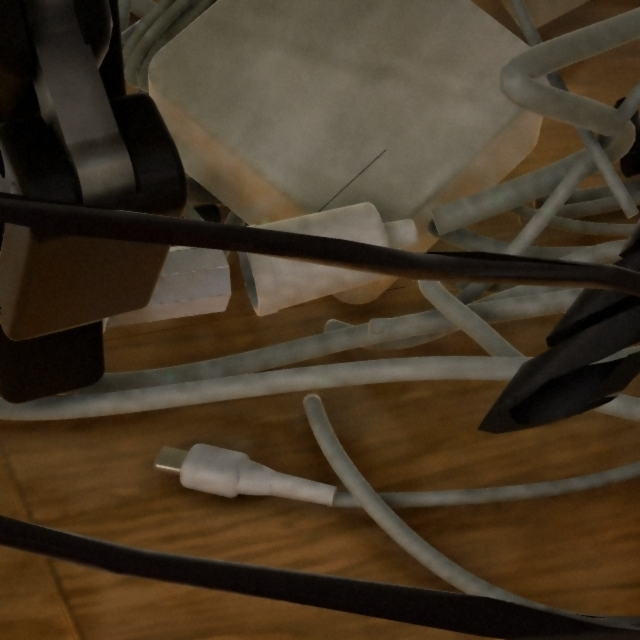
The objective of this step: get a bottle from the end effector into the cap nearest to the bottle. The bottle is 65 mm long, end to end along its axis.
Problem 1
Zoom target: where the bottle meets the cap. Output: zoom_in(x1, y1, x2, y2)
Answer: zoom_in(80, 180, 280, 380)
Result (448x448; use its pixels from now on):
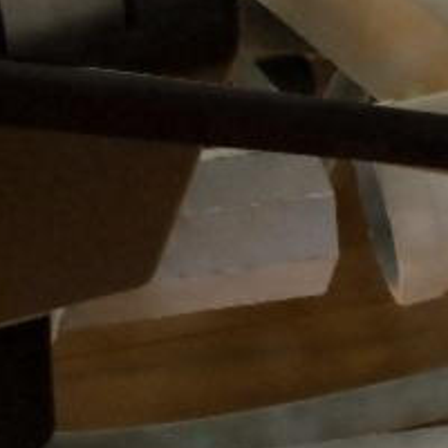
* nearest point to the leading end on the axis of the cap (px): [295, 228]
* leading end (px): [307, 216]
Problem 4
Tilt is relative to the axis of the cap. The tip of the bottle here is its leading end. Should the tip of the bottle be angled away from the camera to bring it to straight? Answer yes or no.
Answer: no
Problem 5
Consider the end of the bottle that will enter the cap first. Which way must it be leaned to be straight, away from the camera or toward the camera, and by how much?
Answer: Toward the camera, 15.2°
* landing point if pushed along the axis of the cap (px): [389, 195]
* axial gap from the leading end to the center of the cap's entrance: 7.9 mm
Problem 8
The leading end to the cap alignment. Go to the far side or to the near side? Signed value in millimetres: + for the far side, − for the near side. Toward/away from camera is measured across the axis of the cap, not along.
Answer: 12.4
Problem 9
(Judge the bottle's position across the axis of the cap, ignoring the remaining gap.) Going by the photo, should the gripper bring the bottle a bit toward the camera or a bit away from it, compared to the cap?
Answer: A bit away from the camera, 12.4 mm.
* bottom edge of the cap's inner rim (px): [396, 291]
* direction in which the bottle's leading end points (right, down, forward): [0.91, -0.13, 0.40]
